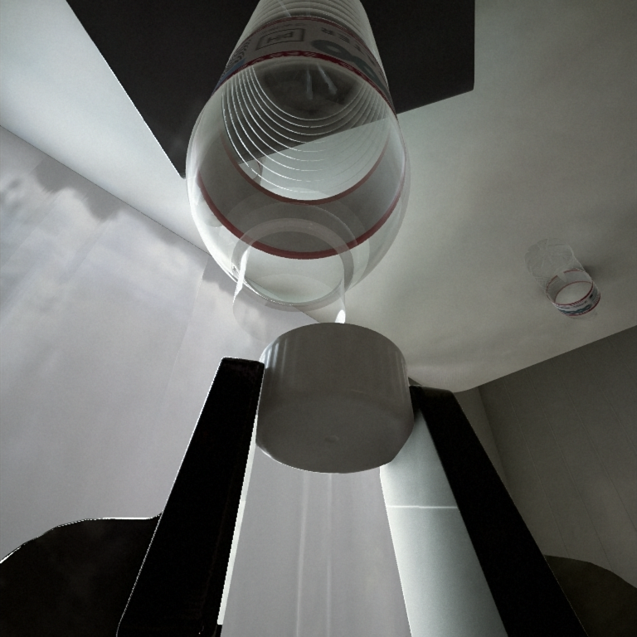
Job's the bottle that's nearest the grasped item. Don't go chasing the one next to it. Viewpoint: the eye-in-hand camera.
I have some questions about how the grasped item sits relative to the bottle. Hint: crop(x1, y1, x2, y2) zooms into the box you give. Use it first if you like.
crop(220, 170, 580, 530)
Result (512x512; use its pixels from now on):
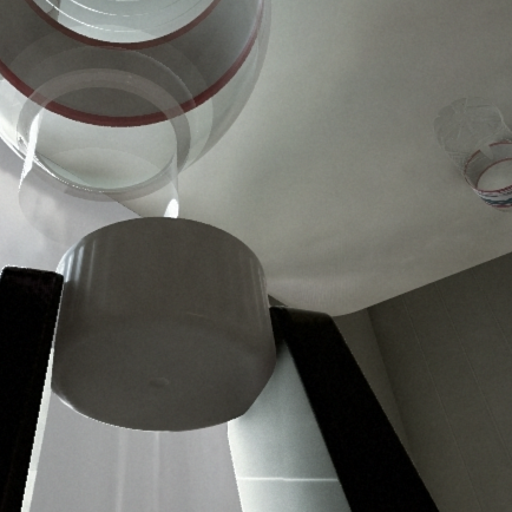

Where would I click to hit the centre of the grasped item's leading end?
[159, 292]

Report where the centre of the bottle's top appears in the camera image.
[103, 147]

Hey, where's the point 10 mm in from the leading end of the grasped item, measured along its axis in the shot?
[159, 360]

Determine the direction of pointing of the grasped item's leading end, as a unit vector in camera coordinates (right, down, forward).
[0.03, -0.68, 0.73]

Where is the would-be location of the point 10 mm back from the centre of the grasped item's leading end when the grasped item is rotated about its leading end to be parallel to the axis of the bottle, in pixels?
[160, 365]

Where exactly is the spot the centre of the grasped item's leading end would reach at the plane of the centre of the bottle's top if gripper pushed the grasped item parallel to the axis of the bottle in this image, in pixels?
[156, 149]

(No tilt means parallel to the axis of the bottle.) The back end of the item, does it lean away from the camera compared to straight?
No

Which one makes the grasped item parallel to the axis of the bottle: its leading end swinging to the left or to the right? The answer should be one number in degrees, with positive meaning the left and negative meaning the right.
1

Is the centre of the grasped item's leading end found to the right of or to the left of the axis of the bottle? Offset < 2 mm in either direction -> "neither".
Right

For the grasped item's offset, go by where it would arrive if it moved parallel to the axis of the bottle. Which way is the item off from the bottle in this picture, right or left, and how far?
Right, 8.7 mm
